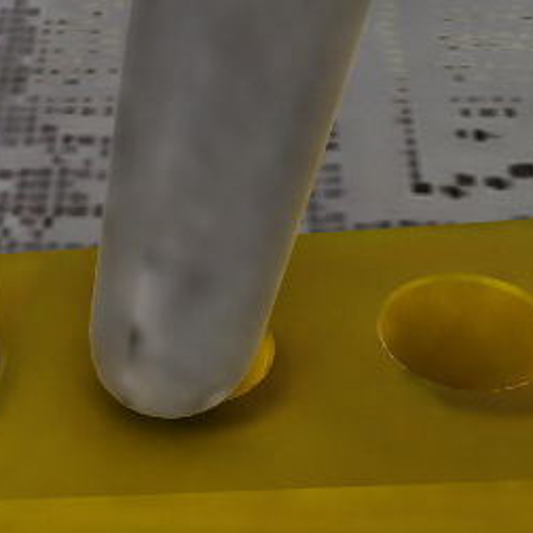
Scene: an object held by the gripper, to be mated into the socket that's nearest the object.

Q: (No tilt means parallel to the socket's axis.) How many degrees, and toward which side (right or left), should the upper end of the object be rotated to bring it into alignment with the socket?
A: 3° to the left
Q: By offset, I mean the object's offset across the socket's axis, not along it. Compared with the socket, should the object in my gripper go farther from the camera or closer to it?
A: It should go farther from the camera.
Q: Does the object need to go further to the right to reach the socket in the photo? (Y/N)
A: Y
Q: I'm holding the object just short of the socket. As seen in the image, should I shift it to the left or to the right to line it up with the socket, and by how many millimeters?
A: To the right, 1.9 mm
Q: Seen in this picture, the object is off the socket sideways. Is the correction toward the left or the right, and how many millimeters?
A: Toward the right, 1.9 mm
